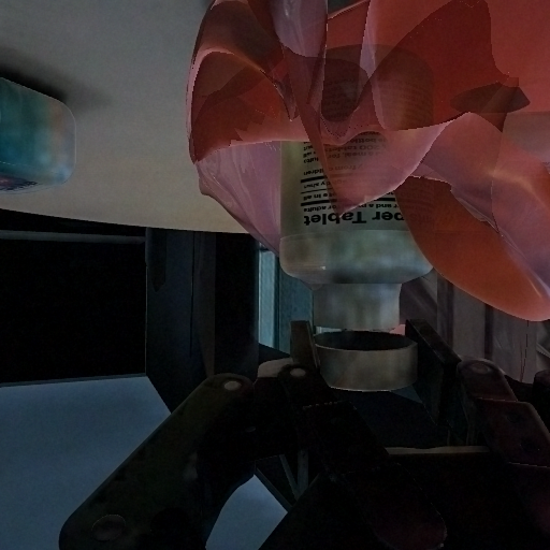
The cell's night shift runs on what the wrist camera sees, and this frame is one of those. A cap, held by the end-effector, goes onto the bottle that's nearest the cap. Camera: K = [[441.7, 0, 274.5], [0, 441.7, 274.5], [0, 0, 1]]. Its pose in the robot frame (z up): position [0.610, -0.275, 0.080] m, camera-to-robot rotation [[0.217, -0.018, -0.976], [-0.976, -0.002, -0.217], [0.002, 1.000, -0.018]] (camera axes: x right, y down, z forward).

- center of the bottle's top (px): (355, 325)
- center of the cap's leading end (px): (360, 339)
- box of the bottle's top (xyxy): [314, 321, 398, 329]
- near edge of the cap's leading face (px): (360, 351)
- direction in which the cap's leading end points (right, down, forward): [-0.01, -1.00, -0.05]
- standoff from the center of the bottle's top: 5.0 mm
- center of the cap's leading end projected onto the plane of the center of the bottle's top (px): (360, 325)
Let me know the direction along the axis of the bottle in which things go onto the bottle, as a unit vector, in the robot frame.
[0.00, 0.00, -1.00]
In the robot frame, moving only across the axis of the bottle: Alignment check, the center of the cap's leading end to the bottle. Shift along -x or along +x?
-x
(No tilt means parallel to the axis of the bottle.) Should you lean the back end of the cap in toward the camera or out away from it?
toward
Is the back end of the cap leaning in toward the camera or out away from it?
away
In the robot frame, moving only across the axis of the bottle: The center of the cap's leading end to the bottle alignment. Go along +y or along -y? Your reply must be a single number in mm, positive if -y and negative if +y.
-0.6
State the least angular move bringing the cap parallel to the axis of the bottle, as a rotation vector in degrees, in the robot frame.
[-1, 4, 0]
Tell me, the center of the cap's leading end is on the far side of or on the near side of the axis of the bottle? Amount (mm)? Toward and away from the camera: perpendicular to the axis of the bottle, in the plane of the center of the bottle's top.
Unclear from this view: somewhere between 6.0 mm to the near side and 12.0 mm to the far side. I'd look again from closer, or from another side.
